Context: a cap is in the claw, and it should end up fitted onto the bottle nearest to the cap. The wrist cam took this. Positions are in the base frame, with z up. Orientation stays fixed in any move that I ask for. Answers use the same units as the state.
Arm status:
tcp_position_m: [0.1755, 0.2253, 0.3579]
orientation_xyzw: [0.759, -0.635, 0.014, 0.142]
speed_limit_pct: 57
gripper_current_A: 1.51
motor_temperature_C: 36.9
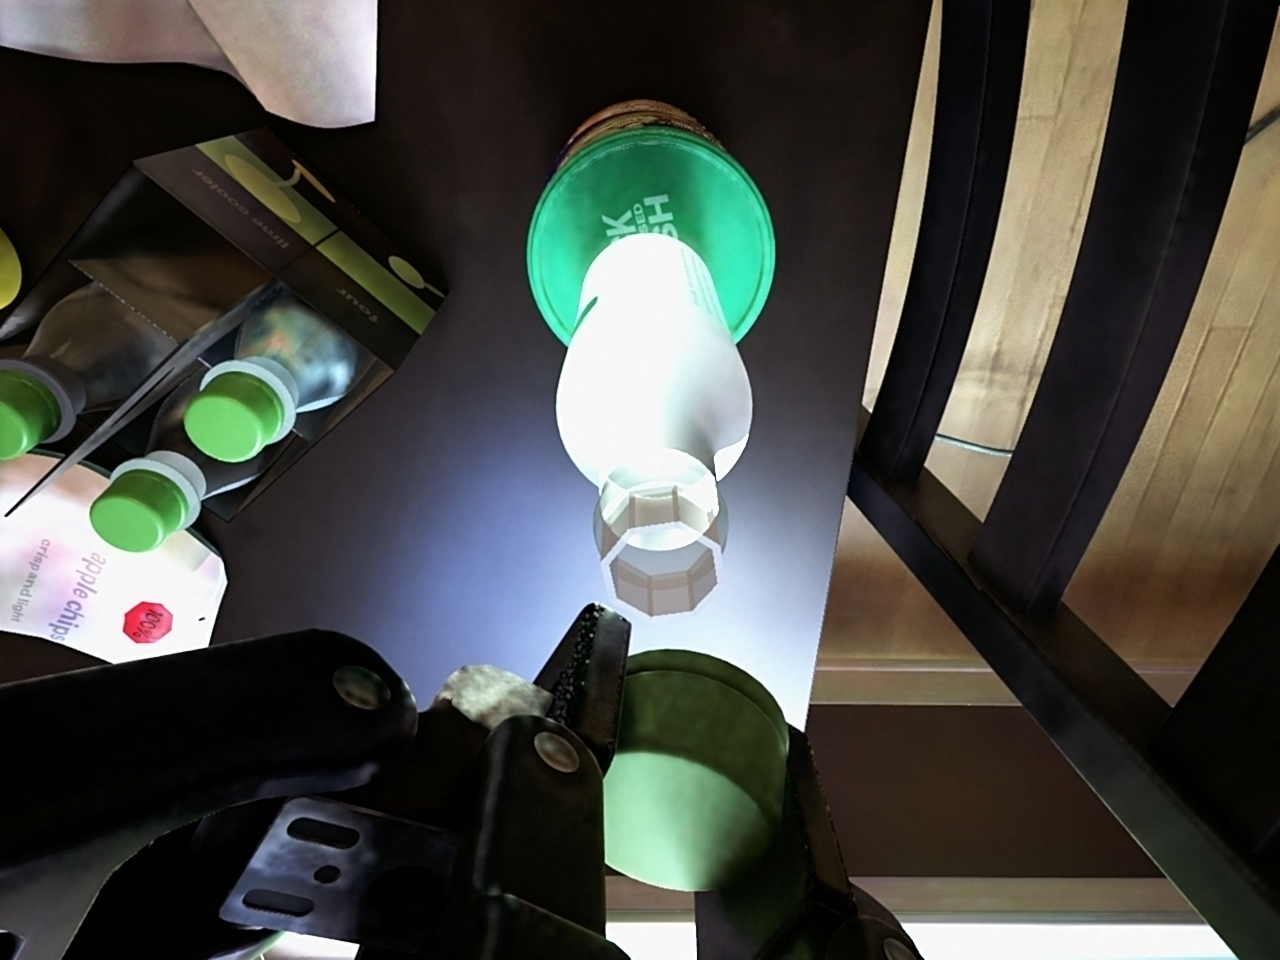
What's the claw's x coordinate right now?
0.1755

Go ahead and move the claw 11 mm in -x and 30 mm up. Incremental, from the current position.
[-0.0110, 0.0000, 0.0300]
